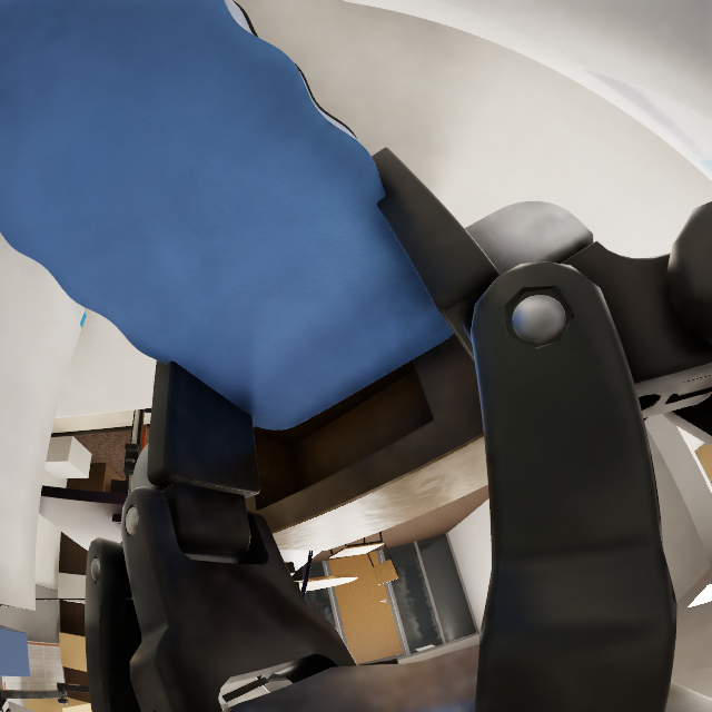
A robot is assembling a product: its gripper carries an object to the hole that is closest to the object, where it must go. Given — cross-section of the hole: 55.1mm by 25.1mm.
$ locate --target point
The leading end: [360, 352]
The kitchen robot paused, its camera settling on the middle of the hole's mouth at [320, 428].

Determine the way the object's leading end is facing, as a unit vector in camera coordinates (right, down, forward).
[0.58, 0.55, 0.60]

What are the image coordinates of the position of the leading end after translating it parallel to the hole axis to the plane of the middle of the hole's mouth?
[369, 358]

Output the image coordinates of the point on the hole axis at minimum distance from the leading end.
[310, 424]

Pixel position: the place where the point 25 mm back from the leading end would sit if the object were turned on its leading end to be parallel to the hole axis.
[276, 297]

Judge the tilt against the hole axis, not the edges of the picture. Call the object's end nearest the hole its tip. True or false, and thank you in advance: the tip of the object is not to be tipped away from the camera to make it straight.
False

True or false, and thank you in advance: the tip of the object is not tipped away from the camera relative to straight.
True

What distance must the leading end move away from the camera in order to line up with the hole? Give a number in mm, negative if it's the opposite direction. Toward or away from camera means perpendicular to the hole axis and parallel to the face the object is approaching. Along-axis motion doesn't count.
+4.1

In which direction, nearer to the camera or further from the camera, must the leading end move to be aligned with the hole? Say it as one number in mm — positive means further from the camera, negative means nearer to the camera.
+4.1

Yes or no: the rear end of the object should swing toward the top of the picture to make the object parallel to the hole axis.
No

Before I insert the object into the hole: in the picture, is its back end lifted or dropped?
Lifted

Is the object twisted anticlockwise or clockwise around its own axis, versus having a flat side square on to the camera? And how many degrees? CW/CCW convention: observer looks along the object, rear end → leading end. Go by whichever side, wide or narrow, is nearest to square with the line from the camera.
Clockwise, 23 deg
